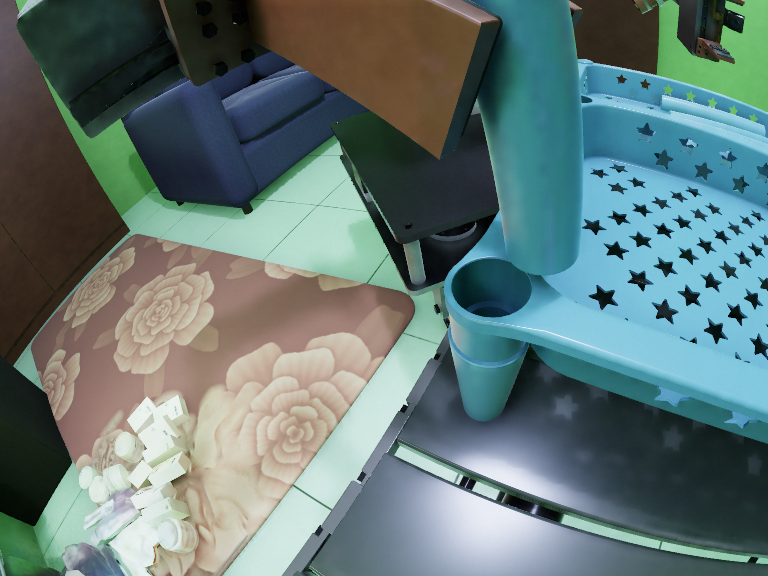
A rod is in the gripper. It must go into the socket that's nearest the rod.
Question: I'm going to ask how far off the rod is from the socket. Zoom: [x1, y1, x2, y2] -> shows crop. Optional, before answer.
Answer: [318, 0, 768, 450]
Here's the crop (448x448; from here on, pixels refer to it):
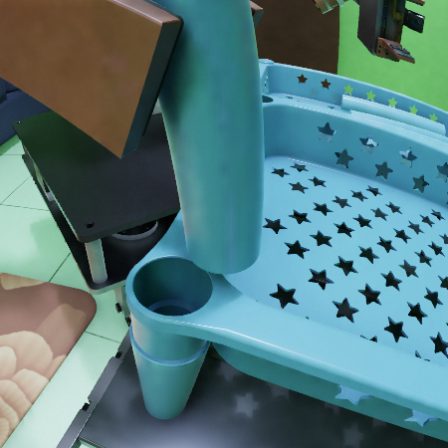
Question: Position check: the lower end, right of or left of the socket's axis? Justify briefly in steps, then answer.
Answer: Lower end at (223, 251), socket at (173, 283)
Gap along the axis ≈ 6.2 mm
Pushed straight in, it lands at (221, 269)
Its miss has a component of 46.7 px right
Scale that way ≈ 4.04 px/mm
Offset = 46.7 / 4.04 = 11.6 mm
Final answer: right
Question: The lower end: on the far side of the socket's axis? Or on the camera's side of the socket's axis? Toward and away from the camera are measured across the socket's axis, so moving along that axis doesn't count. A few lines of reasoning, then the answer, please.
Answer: Lower end at (223, 251), socket at (173, 283)
Gap along the axis ≈ 6.2 mm
Pushed straight in, it lands at (221, 269)
Its miss has a component of 18.1 px away from the camera
Scale that way ≈ 2.93 px/mm
Offset = 18.1 / 2.93 = 6.2 mm
Final answer: far side
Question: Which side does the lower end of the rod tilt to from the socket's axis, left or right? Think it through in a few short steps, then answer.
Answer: Lower end at (223, 251)
30 mm back along its center line: (214, 129)
If it were straight, that would be at (233, 129)
The difference has a component of 19.1 px left
At about 5.26 px/mm, that's 19.1 / 5.26 = 3.6 mm
Its top leans asin(3.6 / 30) = 7° that way, so its lower end points right
Final answer: right
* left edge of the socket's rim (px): (133, 279)
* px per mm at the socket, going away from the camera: 3.1
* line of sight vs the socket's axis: 43 degrees
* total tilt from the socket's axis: 7 degrees
